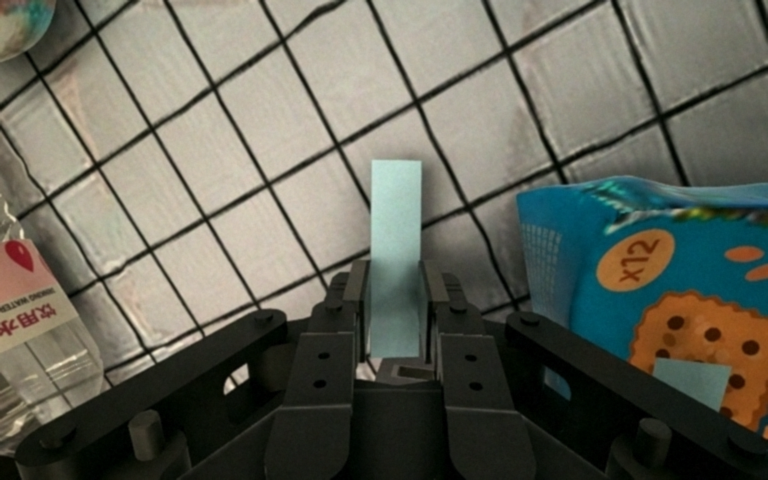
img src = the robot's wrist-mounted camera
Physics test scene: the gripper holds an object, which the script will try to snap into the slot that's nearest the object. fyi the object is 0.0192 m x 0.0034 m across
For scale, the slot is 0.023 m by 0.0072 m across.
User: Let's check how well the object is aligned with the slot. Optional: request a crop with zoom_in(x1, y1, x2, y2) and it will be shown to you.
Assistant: zoom_in(260, 200, 540, 480)
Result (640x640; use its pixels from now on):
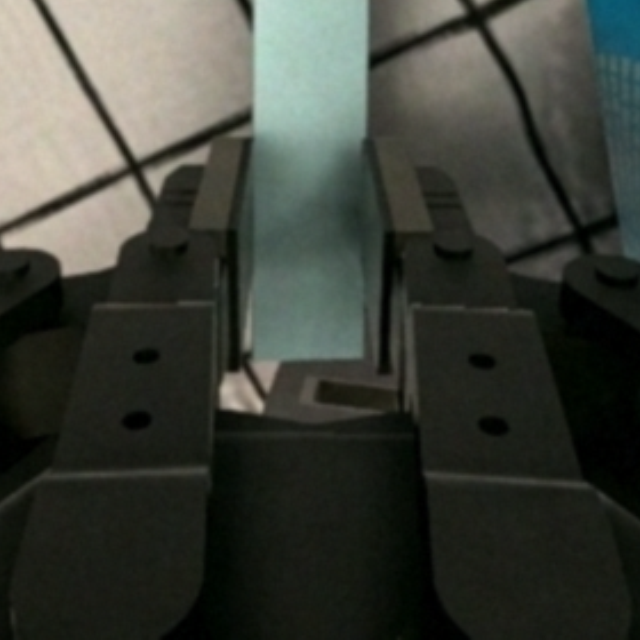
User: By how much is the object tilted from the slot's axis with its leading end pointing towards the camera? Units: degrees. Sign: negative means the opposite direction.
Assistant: 12
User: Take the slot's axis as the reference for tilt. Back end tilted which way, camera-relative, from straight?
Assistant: Away from the camera.
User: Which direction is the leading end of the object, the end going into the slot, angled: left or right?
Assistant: right
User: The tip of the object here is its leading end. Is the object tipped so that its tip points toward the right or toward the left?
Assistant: Its tip points toward the right.
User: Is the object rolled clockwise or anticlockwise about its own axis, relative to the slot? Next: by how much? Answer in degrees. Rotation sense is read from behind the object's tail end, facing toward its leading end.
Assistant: 16 degrees anticlockwise
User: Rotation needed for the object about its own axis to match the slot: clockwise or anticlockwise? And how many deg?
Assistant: 16 degrees clockwise
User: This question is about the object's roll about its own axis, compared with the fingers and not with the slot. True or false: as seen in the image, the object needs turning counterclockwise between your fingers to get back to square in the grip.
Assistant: False
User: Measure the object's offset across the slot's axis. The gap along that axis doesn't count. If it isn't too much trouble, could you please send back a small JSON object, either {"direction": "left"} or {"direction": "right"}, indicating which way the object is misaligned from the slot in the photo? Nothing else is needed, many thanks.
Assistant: {"direction": "left"}
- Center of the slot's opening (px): [380, 399]
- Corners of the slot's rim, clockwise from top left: [318, 379], [448, 395], [446, 420], [311, 402]
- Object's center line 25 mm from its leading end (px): [308, 213]
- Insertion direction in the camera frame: [-0.02, 0.96, 0.28]
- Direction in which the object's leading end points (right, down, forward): [-0.01, 1.00, 0.08]
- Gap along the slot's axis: 7.8 mm
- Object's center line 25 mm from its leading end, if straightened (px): [311, 222]
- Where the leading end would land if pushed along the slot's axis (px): [306, 395]
